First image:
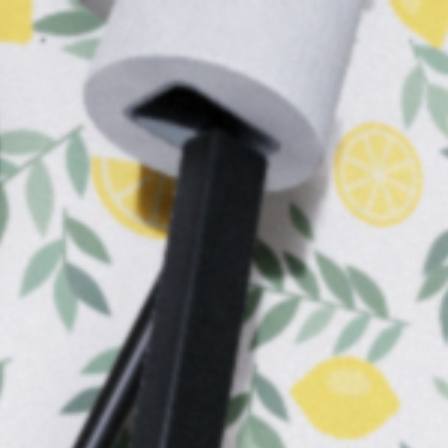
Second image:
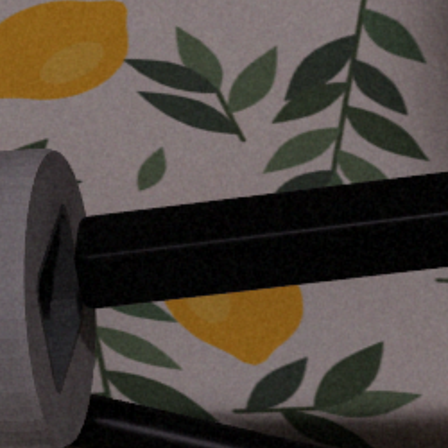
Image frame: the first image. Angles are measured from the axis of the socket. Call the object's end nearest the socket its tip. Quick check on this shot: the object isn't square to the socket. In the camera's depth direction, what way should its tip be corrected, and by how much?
Away from the camera, 3°
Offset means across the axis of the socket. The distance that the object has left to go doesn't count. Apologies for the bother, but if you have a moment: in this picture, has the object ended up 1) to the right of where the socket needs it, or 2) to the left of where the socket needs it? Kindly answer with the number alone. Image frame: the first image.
1
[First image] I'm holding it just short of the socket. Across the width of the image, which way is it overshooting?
To the right.
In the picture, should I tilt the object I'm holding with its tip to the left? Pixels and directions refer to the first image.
No
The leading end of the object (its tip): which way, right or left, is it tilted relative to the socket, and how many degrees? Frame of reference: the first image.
Left, 7°
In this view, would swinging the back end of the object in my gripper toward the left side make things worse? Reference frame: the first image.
No
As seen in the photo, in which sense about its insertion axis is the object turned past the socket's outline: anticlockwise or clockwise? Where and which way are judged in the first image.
clockwise
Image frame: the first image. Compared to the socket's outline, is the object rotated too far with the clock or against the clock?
with
